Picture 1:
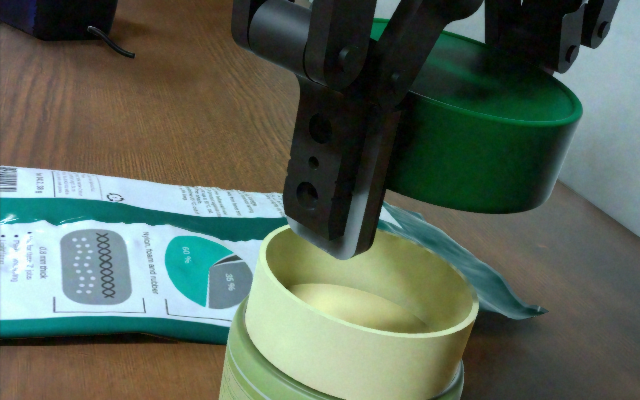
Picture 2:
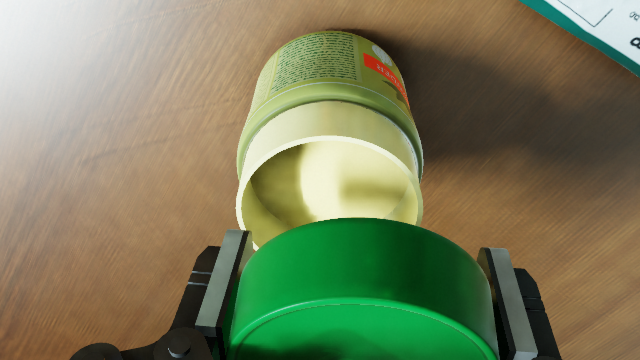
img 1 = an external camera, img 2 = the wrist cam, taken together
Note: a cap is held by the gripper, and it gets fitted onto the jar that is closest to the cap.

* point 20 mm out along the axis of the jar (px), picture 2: (328, 258)
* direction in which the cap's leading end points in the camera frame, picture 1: [-0.25, 0.85, 0.47]
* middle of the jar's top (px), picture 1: (369, 271)
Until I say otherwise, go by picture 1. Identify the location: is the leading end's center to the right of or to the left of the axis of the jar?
right
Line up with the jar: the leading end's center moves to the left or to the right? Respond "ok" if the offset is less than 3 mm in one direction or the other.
left
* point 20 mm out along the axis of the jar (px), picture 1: (388, 206)
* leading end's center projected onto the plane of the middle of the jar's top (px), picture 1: (390, 264)
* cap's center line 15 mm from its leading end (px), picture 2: (360, 352)
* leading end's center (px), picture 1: (425, 144)
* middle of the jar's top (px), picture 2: (329, 214)
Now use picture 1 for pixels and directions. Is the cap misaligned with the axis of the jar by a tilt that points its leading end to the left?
yes
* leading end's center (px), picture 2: (362, 303)
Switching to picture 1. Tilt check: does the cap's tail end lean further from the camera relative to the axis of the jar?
no
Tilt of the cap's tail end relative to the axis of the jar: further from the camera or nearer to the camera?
nearer
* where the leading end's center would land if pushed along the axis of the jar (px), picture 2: (357, 215)
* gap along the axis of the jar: 36.7 mm
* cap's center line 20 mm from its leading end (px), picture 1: (450, 74)
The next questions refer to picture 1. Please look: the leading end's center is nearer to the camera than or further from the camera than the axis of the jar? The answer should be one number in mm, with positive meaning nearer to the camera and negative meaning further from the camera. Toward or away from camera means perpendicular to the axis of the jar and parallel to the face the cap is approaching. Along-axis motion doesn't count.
-8.0
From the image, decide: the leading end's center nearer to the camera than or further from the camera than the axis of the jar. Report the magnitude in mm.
further, 8.0 mm
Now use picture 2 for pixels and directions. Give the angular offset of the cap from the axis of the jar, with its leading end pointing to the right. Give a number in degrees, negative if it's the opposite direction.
4
